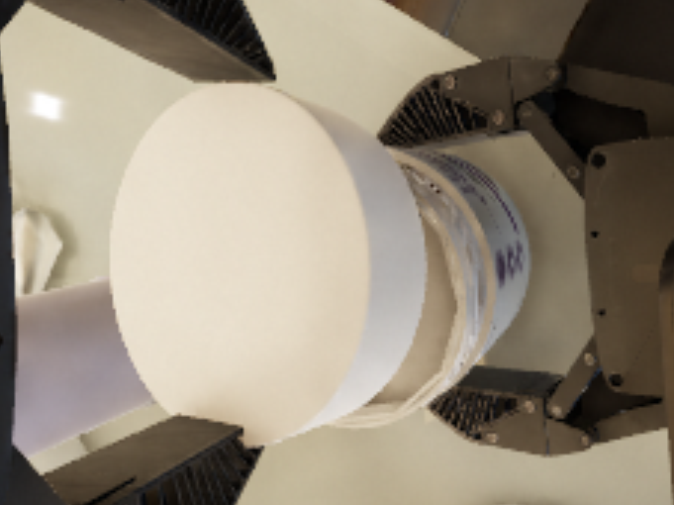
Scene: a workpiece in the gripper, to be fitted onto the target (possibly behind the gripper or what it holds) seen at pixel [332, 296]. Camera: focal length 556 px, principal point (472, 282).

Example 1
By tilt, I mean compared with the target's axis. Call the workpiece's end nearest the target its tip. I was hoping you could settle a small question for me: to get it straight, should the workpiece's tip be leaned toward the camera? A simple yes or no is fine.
No
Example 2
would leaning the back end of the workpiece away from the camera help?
no
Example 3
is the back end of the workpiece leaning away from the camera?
yes
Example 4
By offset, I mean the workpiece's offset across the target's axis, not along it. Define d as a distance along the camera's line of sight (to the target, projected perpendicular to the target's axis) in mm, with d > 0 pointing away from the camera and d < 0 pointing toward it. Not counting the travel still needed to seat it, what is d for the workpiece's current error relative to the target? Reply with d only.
4.6
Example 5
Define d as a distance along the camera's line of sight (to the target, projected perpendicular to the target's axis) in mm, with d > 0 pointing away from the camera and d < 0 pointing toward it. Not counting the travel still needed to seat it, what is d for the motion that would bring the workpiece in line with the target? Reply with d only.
-4.6
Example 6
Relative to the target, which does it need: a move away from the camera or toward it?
toward
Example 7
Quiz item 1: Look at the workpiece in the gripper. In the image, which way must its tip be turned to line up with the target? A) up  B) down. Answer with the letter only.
A
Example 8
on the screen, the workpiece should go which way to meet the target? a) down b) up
a
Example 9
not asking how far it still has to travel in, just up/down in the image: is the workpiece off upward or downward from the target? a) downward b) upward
b
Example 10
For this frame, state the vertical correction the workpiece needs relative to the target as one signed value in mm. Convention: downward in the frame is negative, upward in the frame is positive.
-14.0 mm
